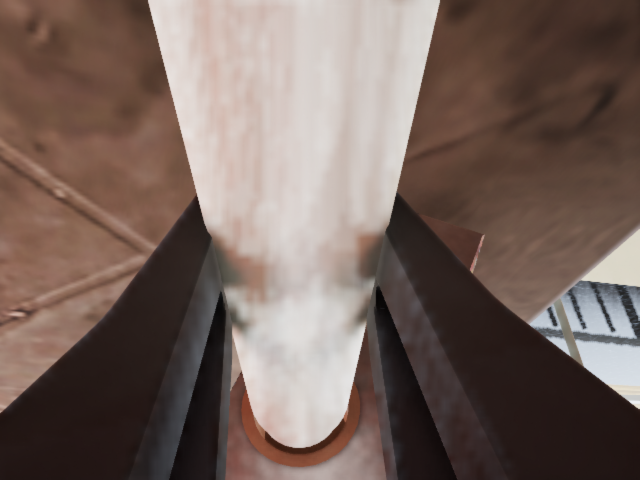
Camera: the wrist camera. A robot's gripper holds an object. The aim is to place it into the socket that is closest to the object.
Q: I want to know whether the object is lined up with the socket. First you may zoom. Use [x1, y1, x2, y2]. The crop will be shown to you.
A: [130, 130, 480, 480]
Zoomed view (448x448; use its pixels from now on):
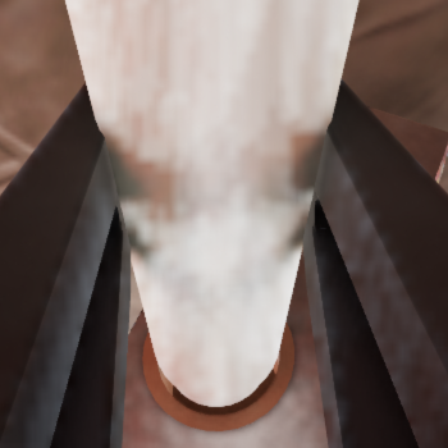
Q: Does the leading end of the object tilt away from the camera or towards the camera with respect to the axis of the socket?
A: away
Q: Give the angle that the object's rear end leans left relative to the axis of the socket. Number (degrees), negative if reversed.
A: -3
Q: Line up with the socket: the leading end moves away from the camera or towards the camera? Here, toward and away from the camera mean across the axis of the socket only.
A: away
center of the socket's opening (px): (218, 352)
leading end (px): (217, 355)
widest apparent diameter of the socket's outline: 123 px
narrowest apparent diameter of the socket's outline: 117 px
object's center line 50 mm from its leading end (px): (215, 236)
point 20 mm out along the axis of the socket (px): (211, 312)
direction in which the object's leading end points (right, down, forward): [-0.03, 0.55, 0.84]
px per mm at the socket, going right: 5.1
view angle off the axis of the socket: 20 deg
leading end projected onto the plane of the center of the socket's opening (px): (219, 370)
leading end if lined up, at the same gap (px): (215, 337)
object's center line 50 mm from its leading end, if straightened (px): (192, 222)
